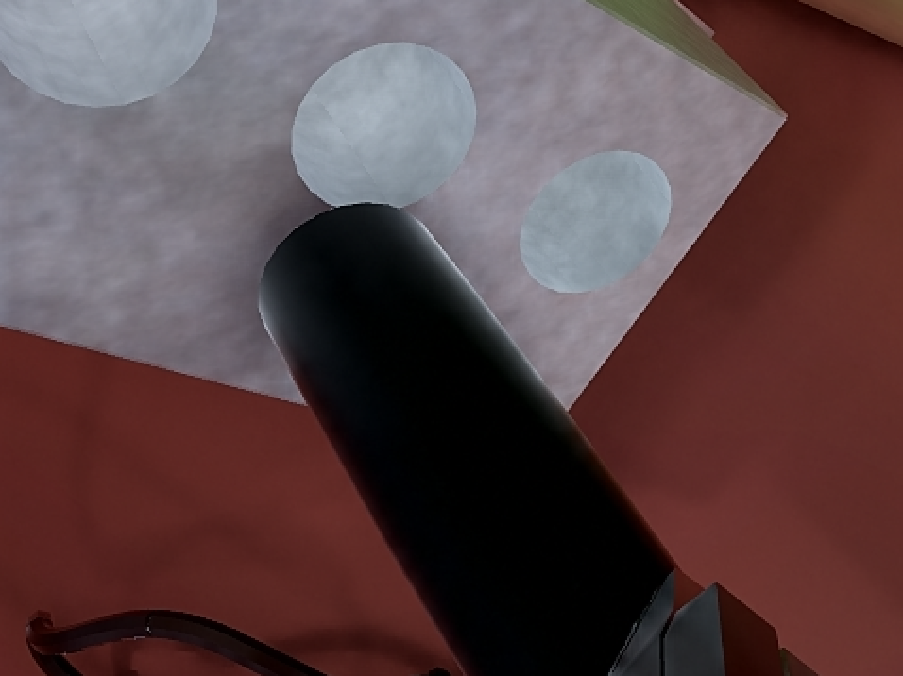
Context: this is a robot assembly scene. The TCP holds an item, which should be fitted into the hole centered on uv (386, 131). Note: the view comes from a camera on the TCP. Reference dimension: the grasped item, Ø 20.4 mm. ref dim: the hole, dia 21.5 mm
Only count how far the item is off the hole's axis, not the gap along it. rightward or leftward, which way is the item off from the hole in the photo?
leftward

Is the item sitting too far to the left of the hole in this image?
Yes

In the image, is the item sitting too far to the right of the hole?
No

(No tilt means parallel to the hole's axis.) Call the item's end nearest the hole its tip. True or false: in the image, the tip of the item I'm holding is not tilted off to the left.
False

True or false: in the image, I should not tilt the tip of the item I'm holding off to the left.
True

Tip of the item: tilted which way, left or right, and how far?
2° to the left
